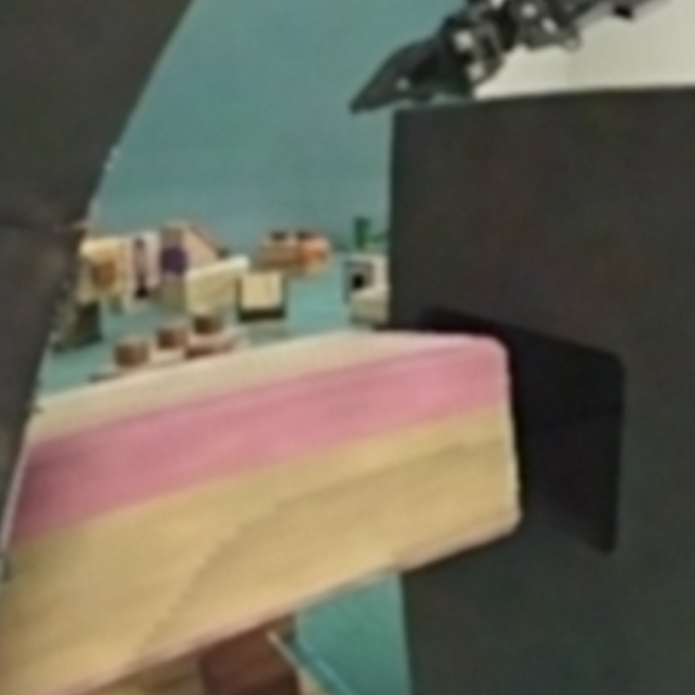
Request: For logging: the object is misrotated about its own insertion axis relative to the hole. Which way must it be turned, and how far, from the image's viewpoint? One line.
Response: clockwise 7.4 degrees
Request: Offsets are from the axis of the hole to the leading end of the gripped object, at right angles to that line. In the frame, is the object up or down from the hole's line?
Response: It's up from the line in the frame.
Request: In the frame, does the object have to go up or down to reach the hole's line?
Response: It has to go down in the frame.
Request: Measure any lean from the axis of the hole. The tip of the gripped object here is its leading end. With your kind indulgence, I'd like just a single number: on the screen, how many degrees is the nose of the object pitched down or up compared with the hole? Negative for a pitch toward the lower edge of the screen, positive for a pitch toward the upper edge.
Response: +1.7°
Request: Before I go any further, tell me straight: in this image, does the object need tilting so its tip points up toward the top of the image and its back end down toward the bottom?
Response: No
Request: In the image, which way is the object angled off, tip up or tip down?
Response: Tip up
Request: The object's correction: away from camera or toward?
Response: Toward the camera.
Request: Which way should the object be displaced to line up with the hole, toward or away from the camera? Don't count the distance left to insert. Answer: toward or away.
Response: toward
